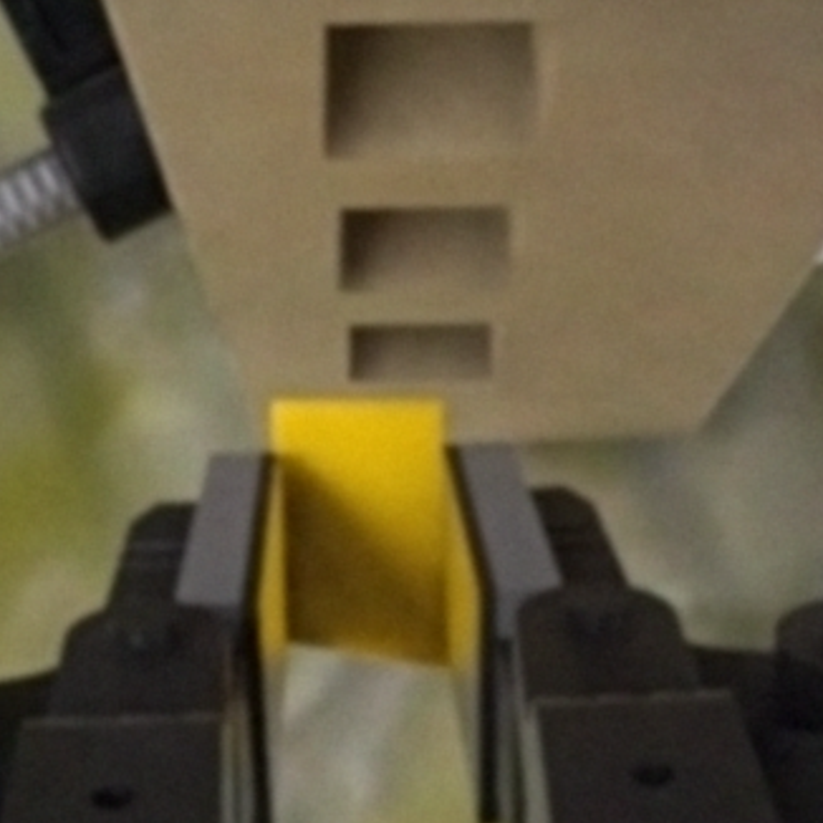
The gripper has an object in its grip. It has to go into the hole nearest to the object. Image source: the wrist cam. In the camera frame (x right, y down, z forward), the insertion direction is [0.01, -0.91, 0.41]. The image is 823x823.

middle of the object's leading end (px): [359, 415]
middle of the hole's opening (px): [427, 252]
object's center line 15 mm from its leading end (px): [359, 557]
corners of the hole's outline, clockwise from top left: [329, 208], [529, 204], [511, 290], [338, 293]
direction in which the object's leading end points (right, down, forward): [0.01, -0.95, 0.30]
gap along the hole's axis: 20.2 mm
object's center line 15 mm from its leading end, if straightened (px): [359, 555]
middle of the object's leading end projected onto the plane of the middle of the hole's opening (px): [358, 236]

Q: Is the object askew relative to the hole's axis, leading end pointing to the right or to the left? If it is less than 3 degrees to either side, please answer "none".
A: none

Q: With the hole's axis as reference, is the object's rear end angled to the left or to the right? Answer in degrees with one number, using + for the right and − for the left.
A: -0.2

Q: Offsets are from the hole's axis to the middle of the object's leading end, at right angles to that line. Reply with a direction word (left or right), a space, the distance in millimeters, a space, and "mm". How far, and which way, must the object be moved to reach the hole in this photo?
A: right 7.6 mm

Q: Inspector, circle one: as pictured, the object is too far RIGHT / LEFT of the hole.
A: Left

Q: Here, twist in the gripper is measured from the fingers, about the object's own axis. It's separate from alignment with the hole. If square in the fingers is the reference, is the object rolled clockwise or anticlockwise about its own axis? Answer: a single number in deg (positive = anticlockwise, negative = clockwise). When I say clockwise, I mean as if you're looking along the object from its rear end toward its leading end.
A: +0.9

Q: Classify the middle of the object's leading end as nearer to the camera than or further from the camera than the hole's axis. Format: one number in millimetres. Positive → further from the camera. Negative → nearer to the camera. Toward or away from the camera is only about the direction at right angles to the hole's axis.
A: -5.6

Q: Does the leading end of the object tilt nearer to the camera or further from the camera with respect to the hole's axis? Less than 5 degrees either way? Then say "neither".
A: nearer

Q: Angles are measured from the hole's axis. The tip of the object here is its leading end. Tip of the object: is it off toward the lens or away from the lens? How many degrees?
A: Toward the lens, 6.4°
